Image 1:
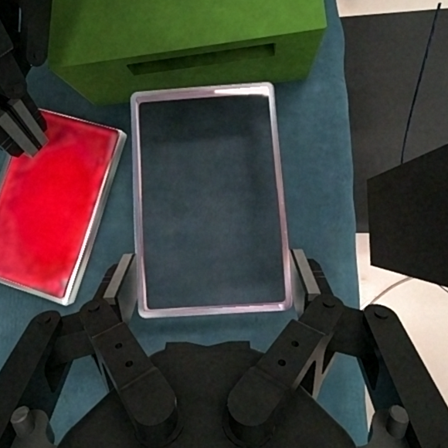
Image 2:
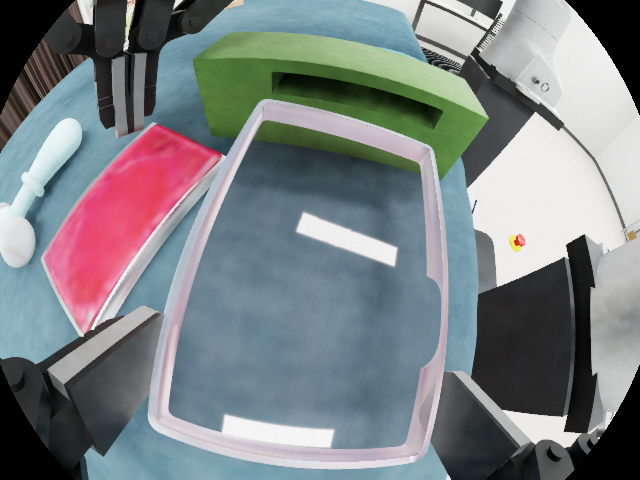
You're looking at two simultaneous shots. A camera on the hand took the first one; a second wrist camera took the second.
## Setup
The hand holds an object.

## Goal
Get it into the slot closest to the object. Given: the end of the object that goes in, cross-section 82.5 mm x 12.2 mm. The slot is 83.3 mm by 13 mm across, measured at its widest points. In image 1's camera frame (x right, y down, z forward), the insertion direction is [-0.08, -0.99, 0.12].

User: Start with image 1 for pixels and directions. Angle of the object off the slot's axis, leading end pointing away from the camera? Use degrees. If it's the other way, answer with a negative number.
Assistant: -0.5

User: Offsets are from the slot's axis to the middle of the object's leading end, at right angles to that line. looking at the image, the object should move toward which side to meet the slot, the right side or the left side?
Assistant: the right side

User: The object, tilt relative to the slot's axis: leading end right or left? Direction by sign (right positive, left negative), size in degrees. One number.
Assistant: +1.0

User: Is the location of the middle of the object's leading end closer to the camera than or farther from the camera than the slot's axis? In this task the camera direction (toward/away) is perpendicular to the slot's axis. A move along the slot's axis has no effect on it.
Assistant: farther

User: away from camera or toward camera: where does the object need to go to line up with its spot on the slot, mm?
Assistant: toward camera, 9.9 mm

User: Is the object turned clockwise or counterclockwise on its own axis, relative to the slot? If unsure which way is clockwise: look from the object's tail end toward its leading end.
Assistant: clockwise
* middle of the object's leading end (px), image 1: (201, 90)
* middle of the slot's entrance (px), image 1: (200, 60)
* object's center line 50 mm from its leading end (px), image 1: (206, 174)
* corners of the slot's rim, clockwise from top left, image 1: (125, 64), (276, 42), (274, 55), (133, 75)
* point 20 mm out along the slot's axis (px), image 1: (203, 93)
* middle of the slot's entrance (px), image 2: (358, 96)
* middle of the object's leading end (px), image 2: (348, 126)
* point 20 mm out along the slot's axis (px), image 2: (357, 119)
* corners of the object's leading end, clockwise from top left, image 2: (263, 96), (432, 145), (420, 160), (263, 117)
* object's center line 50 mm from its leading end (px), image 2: (334, 219)
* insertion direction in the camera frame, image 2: [0.15, -0.90, 0.42]
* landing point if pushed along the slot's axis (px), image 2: (350, 111)
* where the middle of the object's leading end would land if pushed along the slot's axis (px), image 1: (200, 69)

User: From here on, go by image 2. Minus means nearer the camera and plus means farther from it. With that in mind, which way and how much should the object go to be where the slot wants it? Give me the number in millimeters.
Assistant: -9.4 mm

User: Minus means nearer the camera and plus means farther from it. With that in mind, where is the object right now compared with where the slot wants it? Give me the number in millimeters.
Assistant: +9.4 mm
